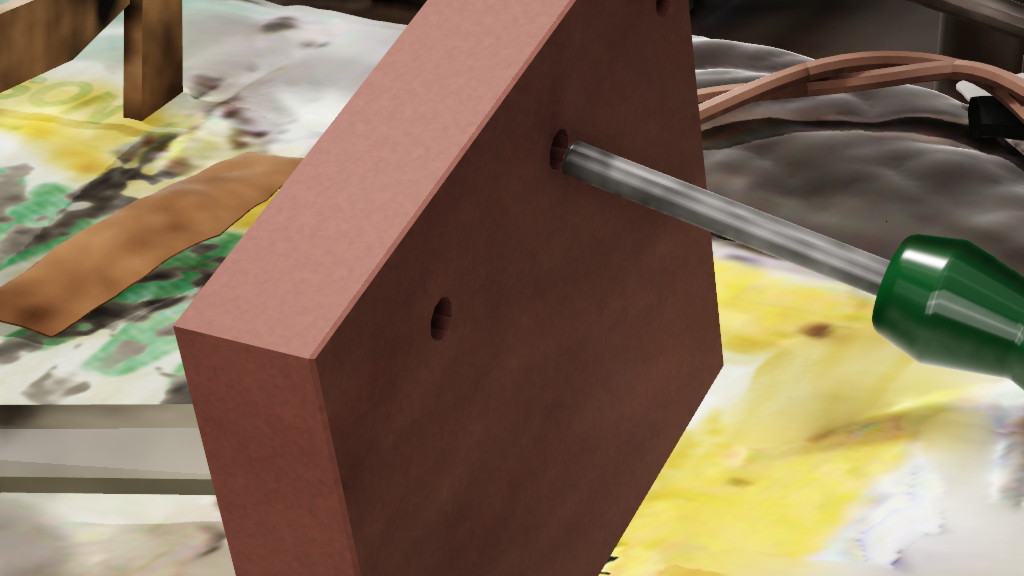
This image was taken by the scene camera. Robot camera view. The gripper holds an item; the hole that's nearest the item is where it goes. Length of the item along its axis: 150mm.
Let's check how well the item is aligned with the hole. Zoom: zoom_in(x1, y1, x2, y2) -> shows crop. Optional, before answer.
zoom_in(460, 70, 740, 350)
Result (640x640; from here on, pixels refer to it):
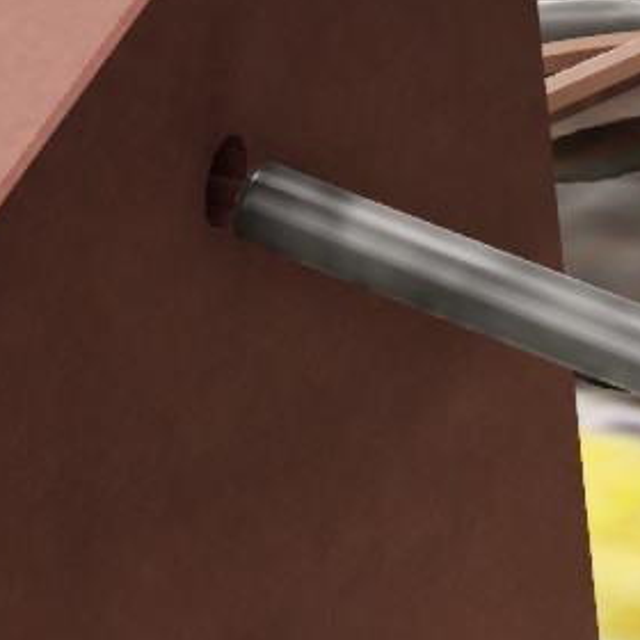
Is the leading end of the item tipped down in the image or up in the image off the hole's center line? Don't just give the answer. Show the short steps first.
Leading end at (246, 197)
20 mm back along its center line: (541, 312)
If it were straight, that would be at (545, 259)
The difference has a component of 52.4 px down in the image
At about 16.54 px/mm, that's 52.4 / 16.54 = 3.2 mm
Its back end leans asin(3.2 / 20) = 9° that way, so its leading end points up in the image
Final answer: up
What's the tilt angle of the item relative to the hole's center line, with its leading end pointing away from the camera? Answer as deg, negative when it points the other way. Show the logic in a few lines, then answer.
If it were straight, the item would be seen about 67° from end-on
It's seen about 74° from end-on
Its back end leans 74 - 67 = 7° away from the camera, so its leading end points towards the camera
Final answer: -7
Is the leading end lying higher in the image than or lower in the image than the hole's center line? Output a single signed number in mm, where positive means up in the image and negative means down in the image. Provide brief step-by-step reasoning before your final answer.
Leading end at (246, 197), hole at (226, 182)
Gap along the axis ≈ 1.3 mm
Pushed straight in, it lands at (228, 193)
Its miss has a component of 10.2 px down in the image
Scale that way ≈ 16.28 px/mm
Offset = 10.2 / 16.28 = 0.6 mm
Final answer: -0.6
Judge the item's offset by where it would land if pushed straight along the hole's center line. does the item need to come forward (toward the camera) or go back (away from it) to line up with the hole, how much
forward, 0.6 mm
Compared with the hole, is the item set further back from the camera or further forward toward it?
Further back
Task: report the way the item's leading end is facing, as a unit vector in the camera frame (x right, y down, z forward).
[-0.89, -0.36, 0.27]
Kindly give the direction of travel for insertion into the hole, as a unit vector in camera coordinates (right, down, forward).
[-0.90, -0.20, 0.39]
